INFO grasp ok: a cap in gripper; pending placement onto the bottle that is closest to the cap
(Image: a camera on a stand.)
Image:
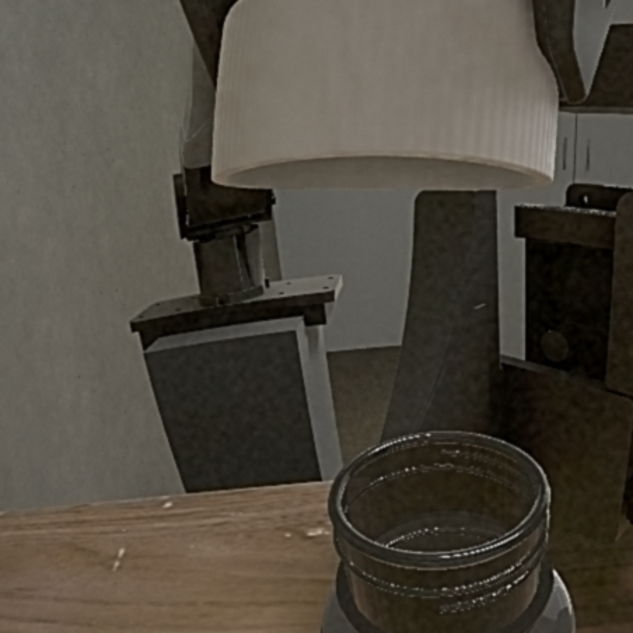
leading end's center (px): [382, 176]
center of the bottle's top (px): [437, 483]
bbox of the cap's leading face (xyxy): [212, 153, 552, 190]
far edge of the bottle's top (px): [430, 429]
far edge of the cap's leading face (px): [386, 189]
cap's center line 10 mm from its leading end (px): [387, 93]
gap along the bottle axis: 43.3 mm
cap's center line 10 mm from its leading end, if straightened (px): [379, 91]
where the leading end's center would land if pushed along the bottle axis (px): [405, 495]
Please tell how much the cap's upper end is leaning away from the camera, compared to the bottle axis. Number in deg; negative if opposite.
8
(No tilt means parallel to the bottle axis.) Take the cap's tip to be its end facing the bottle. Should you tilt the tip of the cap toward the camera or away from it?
away
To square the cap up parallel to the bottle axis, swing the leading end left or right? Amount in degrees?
4 degrees right
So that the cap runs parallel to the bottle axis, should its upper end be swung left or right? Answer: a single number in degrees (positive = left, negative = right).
4
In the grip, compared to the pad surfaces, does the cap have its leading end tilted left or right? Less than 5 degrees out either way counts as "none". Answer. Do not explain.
none
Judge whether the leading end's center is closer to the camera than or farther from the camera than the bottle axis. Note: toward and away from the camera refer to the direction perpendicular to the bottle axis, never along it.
closer
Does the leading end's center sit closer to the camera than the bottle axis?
yes
